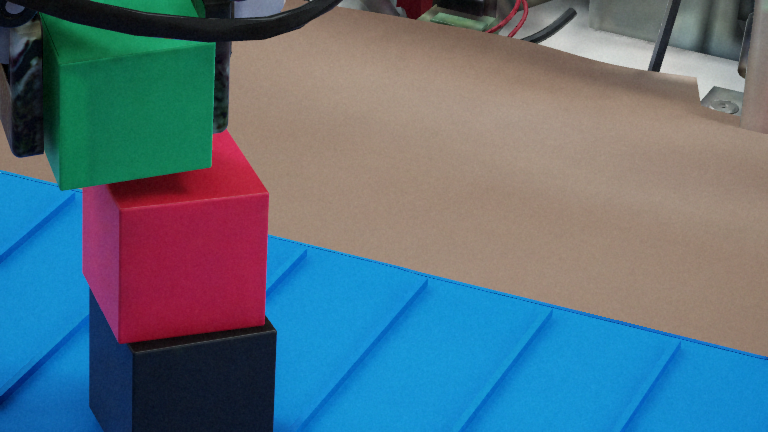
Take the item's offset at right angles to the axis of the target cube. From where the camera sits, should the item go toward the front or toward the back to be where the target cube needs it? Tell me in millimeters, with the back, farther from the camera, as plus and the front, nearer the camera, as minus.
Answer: +1.2 mm

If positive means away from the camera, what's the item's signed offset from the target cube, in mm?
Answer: -1.2 mm

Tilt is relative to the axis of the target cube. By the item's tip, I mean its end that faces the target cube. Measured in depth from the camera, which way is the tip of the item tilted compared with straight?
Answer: Away from the camera

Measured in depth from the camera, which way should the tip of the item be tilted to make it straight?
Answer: Toward the camera

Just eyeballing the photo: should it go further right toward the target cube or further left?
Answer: It should go further right.

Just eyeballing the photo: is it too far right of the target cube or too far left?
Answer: It's too far left.

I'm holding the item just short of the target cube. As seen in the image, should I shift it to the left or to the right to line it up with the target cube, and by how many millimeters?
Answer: To the right, 13.4 mm
